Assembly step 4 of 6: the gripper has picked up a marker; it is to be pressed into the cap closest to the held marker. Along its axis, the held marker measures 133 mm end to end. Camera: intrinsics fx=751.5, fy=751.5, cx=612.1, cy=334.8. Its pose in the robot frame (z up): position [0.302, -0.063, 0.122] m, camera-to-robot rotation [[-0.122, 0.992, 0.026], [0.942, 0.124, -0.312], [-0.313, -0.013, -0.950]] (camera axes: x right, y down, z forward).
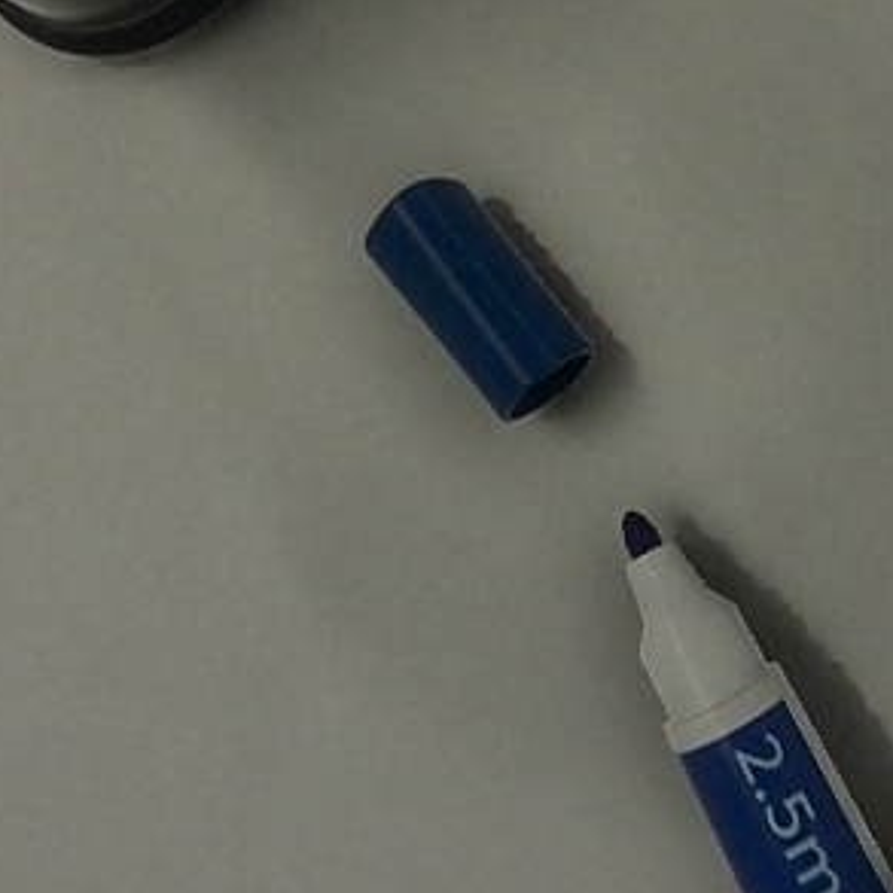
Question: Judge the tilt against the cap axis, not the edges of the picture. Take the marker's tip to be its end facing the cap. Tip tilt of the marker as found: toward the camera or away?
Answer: As found, the tip is tilted 7° away from the camera.
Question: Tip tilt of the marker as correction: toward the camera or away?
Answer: As correction, the tip should be tilted 7° toward the camera.
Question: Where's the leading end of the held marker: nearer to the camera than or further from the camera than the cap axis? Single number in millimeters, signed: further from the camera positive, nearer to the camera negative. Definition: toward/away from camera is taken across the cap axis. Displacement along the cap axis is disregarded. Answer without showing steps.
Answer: -0.5
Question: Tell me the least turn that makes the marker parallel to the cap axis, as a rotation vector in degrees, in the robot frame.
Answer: [-7, 7, 8]
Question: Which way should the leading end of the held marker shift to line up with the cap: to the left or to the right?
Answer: right
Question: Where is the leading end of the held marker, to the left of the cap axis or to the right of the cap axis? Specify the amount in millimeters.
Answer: 2.3 mm left
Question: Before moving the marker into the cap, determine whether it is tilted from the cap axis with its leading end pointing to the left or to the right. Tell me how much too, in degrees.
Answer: 11° right
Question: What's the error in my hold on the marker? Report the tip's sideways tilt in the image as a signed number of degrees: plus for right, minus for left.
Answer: 11°
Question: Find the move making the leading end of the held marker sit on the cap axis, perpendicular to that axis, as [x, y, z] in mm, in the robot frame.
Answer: [-1.5, 1.3, -1.3]
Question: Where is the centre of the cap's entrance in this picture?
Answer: (550, 386)
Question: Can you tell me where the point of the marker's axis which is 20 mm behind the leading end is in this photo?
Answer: (703, 660)
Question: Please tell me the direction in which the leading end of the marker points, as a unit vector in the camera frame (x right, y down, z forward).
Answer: [-0.45, -0.83, 0.34]
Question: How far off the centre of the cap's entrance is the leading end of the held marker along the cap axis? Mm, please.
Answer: 19.5 mm
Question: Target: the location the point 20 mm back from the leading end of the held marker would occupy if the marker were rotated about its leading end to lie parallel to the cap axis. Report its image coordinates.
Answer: (729, 640)
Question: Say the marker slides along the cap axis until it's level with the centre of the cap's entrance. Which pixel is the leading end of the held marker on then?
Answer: (537, 396)
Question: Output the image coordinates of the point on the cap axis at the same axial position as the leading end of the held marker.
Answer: (641, 500)
